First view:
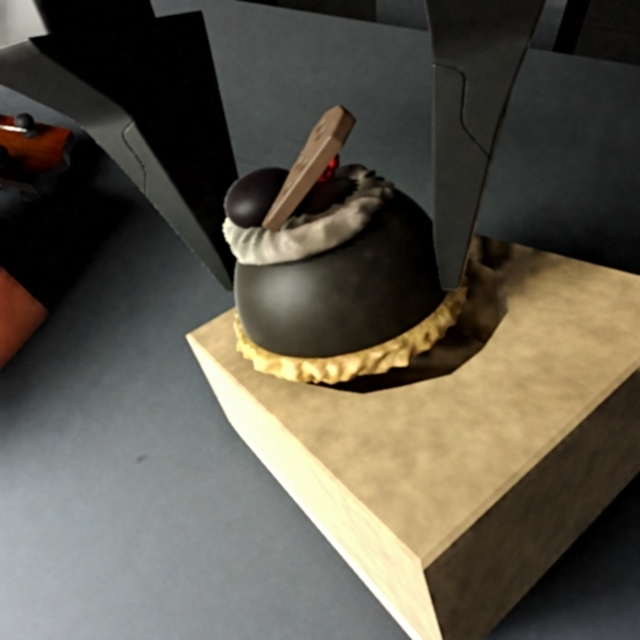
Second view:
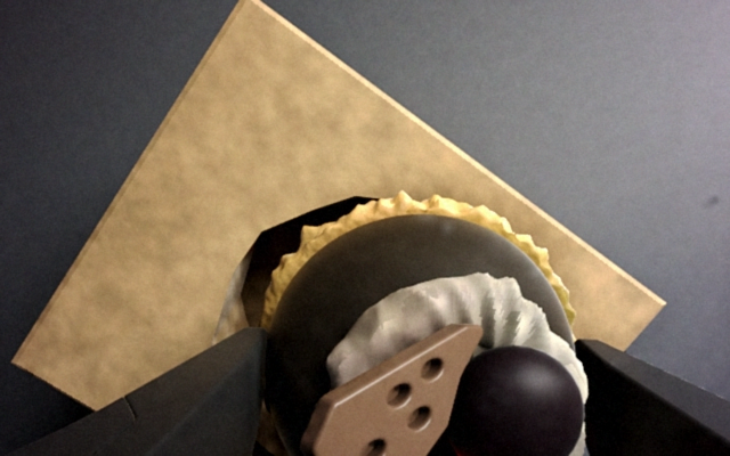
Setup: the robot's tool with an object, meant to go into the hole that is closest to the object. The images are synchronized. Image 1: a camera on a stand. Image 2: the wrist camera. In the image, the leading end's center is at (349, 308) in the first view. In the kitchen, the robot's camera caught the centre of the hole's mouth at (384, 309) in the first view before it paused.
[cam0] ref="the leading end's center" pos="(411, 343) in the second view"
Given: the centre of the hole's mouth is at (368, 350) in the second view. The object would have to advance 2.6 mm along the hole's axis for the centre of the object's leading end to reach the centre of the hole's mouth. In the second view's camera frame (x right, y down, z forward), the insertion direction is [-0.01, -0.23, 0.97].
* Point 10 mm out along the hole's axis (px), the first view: (377, 279)
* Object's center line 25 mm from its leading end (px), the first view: (326, 229)
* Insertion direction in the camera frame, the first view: [0.26, 0.80, 0.54]
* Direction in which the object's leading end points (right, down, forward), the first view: [0.26, 0.79, 0.55]
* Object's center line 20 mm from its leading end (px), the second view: (422, 391)
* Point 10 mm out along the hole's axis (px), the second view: (369, 372)
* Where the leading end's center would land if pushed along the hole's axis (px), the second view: (410, 338)
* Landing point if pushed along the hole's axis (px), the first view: (351, 316)

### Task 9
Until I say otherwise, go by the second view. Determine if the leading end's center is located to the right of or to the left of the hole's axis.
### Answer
Right

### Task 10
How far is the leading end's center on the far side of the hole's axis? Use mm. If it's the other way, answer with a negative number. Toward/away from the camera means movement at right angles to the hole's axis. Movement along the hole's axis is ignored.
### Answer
-1.5

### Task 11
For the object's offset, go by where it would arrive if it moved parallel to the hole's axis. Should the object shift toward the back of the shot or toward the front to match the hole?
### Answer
Toward the back

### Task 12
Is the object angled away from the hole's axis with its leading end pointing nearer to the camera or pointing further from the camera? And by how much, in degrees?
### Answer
1° further

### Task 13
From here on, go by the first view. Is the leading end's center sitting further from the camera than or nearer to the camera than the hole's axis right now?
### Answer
Further

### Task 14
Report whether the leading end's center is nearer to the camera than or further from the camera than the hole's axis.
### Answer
Further
